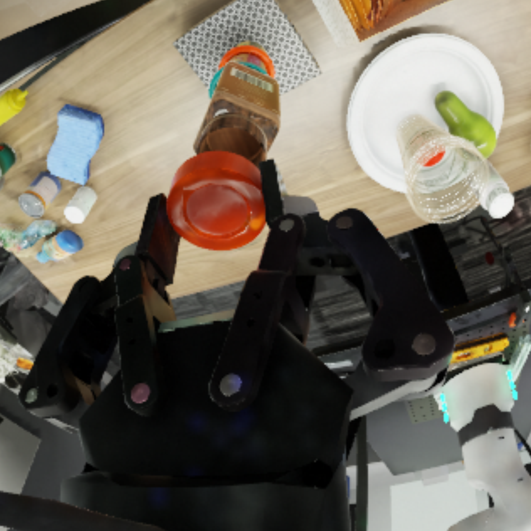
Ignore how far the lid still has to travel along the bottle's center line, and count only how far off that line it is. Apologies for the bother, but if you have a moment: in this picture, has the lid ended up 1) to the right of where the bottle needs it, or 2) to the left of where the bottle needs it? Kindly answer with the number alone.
2
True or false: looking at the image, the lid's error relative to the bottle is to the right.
False
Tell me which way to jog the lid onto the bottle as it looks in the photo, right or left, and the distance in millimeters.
Right, 2.2 millimeters
